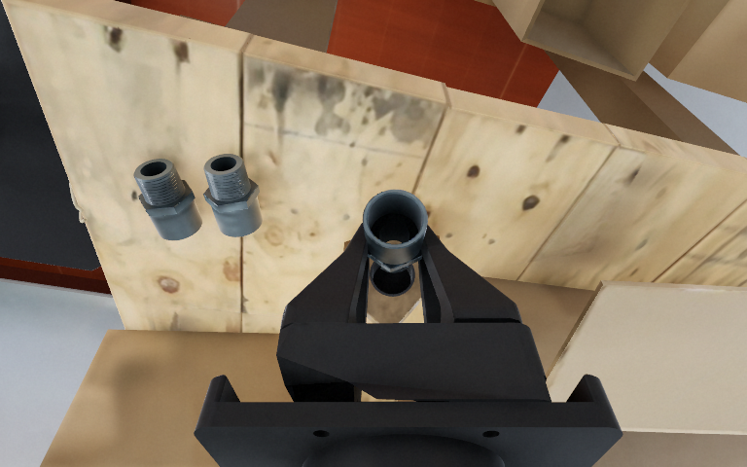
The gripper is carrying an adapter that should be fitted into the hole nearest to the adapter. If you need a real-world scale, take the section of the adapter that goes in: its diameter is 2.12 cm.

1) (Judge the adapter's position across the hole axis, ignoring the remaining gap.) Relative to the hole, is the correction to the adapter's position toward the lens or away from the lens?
Toward the lens
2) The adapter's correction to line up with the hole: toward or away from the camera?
Toward
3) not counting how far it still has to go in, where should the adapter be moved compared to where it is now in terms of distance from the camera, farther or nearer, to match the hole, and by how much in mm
nearer, 3 mm
